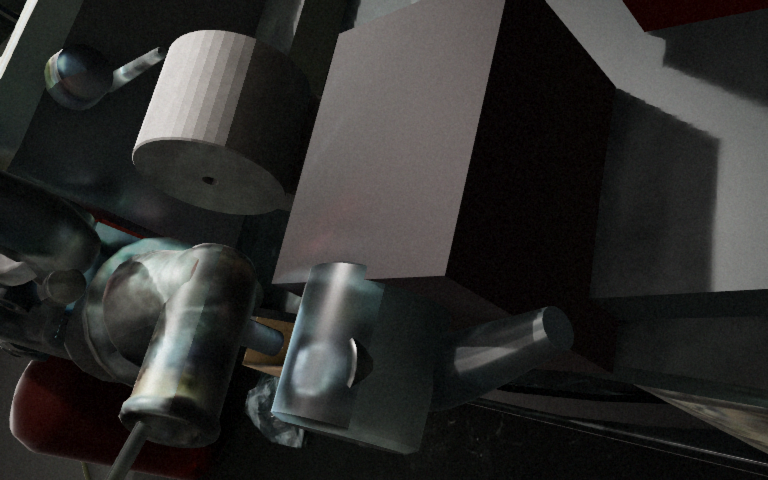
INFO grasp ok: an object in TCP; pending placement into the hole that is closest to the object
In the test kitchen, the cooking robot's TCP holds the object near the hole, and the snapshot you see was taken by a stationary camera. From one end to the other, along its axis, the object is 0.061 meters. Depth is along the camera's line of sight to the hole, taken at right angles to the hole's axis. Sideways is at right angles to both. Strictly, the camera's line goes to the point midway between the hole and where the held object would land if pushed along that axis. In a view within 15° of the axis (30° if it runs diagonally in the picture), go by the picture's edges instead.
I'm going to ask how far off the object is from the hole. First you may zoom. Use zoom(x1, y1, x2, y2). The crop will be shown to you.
zoom(0, 50, 430, 480)
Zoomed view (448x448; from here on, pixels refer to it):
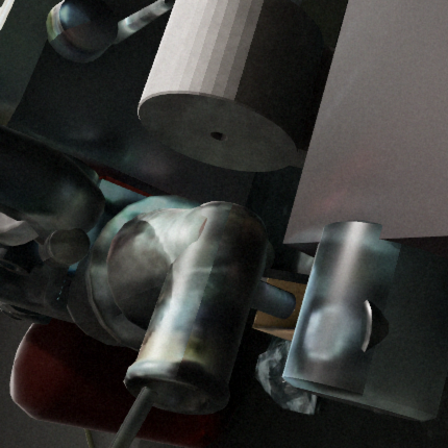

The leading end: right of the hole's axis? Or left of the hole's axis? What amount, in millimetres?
1.8 mm right

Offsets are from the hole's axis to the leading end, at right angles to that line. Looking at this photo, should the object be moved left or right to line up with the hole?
It should be moved left.

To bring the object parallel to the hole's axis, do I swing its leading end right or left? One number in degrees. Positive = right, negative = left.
-14

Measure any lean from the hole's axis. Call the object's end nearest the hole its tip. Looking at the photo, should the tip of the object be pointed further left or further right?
It should be pointed further left.

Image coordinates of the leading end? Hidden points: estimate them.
[151, 389]

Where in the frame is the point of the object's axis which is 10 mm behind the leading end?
[130, 427]

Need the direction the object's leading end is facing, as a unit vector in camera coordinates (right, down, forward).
[0.39, -0.84, 0.38]

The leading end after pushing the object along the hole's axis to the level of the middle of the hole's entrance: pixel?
[225, 137]

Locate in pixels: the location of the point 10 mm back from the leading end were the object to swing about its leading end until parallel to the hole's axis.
[139, 430]
